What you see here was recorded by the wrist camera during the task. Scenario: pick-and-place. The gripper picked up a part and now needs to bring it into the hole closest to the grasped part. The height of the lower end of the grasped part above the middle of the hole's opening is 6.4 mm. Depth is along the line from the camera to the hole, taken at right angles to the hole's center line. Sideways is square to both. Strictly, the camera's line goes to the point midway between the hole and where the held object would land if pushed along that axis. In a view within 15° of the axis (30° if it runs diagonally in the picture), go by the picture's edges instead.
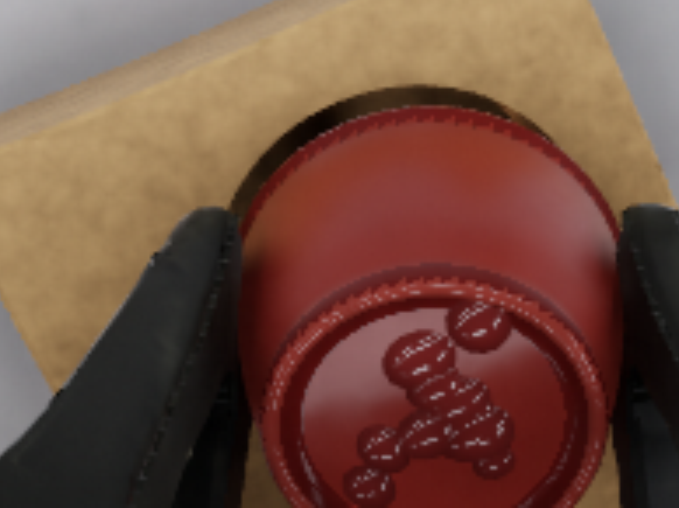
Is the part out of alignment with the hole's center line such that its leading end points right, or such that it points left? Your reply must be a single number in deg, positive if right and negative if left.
11
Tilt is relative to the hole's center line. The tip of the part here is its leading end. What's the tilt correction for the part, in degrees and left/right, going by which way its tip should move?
11° left
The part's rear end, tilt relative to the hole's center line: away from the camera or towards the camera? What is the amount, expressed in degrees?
towards, 7°
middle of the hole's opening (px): [412, 272]
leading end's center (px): [429, 293]
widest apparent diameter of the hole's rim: 387 px
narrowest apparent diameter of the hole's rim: 349 px
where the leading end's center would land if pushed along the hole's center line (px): [414, 274]
